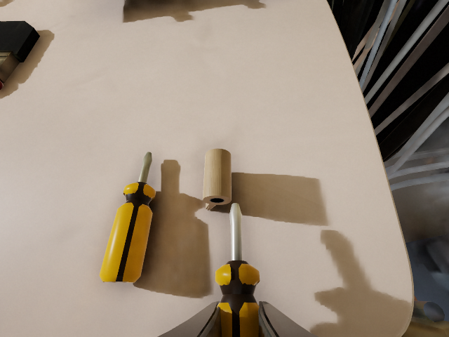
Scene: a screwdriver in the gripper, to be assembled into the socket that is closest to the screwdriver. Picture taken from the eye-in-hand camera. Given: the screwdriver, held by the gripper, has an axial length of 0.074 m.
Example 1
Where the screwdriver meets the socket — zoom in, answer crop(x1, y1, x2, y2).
crop(170, 170, 290, 290)
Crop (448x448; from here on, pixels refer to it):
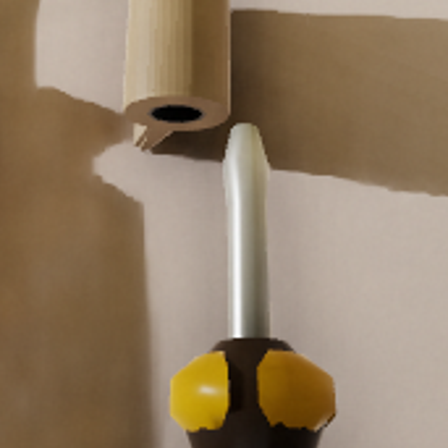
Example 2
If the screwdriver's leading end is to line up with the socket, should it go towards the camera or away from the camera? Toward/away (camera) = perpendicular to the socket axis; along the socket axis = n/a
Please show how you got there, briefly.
Leading end at (244, 128), socket at (176, 114)
Gap along the axis ≈ 3.3 mm
Pushed straight in, it lands at (244, 103)
Its miss has a component of 11.4 px towards the camera
Scale that way ≈ 2.66 px/mm
Offset = 11.4 / 2.66 = 4.3 mm
Final answer: away
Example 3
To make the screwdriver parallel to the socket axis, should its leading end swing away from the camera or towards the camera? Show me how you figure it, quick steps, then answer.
If it were straight, the screwdriver would be seen about 72° from end-on
It's seen about 65° from end-on
Its rear end leans 72 - 65 = 7° towards the camera, so its leading end points away from the camera
Final answer: towards
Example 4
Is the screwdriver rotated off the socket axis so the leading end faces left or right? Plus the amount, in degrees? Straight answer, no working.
0 degrees
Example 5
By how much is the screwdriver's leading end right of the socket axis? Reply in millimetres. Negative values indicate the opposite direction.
+8.6
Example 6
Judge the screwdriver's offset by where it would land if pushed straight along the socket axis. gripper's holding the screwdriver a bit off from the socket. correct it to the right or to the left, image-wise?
to the left
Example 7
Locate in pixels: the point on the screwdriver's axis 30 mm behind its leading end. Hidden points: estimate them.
(253, 401)
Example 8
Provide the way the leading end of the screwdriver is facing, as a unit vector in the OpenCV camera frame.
[0.00, -0.82, 0.57]
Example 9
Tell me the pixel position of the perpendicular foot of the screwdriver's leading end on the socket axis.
(175, 139)
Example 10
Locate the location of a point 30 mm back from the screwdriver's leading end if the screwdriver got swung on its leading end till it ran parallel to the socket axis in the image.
(249, 404)
